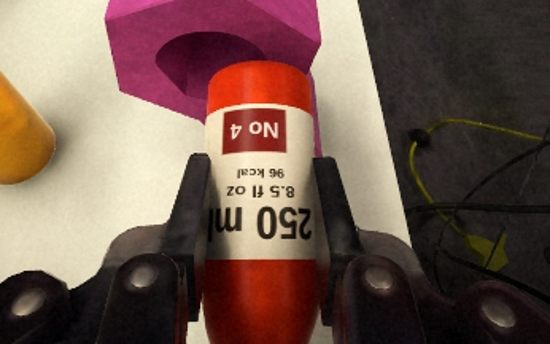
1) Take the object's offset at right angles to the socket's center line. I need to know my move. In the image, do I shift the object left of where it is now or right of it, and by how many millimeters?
Left of it, 15.4 mm

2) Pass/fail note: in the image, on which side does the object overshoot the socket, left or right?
Right

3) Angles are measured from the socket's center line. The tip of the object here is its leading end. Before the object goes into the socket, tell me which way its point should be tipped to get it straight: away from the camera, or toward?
Away
